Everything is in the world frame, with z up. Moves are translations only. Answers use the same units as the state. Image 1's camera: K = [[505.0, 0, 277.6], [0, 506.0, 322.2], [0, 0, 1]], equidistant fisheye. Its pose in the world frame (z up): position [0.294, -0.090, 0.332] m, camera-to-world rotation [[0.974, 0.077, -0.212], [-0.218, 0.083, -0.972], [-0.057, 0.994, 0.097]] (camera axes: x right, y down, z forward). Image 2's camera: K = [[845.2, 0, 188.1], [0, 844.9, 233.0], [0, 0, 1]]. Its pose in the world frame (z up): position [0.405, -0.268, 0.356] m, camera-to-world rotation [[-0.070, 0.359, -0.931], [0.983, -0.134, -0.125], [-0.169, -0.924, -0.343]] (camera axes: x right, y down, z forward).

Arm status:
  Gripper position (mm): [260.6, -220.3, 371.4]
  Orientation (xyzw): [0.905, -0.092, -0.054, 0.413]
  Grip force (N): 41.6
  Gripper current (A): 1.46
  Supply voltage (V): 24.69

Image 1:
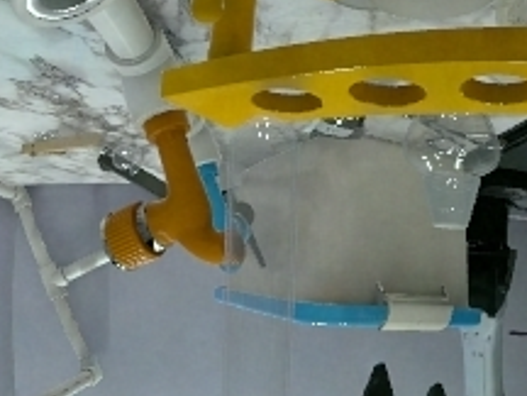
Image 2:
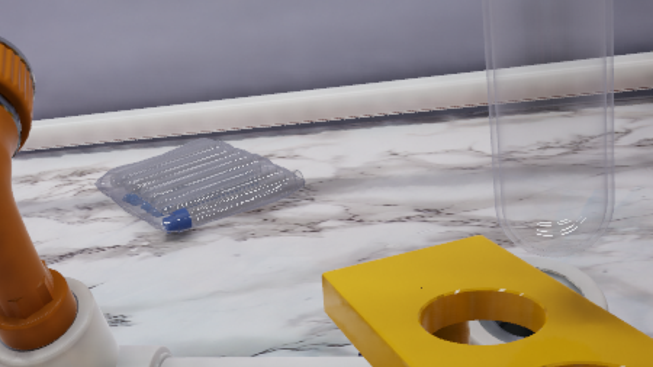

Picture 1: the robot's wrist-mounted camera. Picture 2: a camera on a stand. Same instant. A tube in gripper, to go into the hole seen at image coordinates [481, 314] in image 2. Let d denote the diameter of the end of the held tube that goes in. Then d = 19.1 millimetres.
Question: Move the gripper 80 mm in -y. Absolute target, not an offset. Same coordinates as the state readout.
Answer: [260.6, -300.3, 371.4]

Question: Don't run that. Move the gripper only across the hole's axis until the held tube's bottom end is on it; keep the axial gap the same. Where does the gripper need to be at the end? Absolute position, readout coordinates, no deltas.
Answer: [263.1, -234.5, 371.4]
